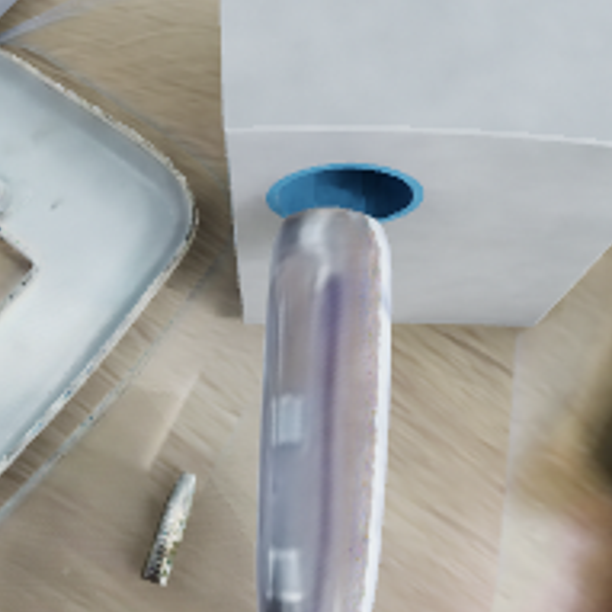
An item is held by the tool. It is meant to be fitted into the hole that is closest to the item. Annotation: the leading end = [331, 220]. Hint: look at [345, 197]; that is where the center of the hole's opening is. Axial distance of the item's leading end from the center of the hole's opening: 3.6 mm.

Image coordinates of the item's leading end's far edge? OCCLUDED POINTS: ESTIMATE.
[333, 239]
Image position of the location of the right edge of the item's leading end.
[383, 222]
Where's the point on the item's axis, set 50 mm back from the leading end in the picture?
[317, 568]
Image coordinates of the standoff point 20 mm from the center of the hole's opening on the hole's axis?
[352, 327]
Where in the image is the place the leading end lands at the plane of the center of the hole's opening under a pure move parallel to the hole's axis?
[330, 198]
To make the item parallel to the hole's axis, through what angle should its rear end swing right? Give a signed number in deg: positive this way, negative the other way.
+4.4
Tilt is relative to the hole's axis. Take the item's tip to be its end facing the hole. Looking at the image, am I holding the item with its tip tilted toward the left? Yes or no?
No
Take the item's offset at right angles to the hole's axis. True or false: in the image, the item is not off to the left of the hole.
False
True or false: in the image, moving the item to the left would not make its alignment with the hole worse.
False
